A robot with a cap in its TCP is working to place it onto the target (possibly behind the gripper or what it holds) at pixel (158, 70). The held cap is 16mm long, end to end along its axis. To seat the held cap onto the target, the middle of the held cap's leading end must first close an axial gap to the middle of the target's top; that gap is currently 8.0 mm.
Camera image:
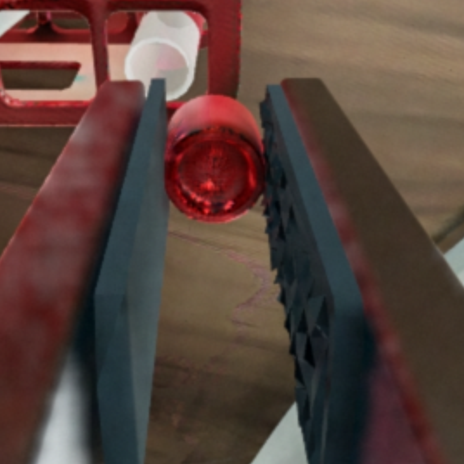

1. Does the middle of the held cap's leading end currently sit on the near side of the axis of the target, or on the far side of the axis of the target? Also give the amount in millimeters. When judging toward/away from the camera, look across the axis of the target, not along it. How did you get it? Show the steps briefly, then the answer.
Leading end at [212, 139], target at [158, 70]
Gap along the axis ≈ 8.0 mm
Pushed straight on, it lands at [214, 116]
Its miss has a component of 35.5 px to the far side
Scale that way ≈ 5.57 px/mm
Offset = 35.5 / 5.57 = 6.4 mm
Final answer: Far side, 6.4 mm

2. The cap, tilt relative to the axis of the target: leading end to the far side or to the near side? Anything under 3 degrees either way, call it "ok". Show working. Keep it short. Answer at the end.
If it were straight, the cap would be seen about 29° from end-on
It's seen about 18° from end-on
Its tail end leans 29 - 18 = 11° to the near side, so its leading end points to the far side
Final answer: Far side

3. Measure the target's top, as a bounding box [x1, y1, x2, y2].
[123, 36, 194, 102]

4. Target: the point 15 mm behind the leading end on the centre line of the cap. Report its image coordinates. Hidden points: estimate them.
[214, 174]

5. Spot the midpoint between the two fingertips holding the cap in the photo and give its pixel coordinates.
[212, 143]

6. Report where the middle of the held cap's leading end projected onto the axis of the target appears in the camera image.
[153, 91]
